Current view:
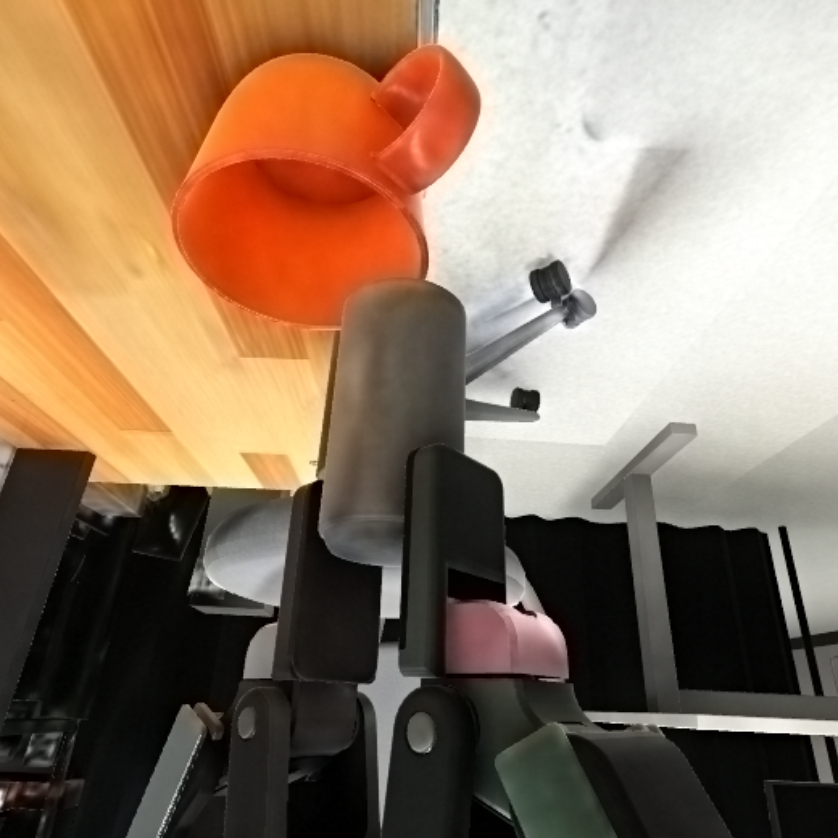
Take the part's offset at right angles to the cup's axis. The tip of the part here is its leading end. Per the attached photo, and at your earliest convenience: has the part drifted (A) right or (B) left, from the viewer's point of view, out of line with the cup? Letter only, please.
A
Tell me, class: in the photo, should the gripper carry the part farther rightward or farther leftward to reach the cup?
It should carry it farther leftward.
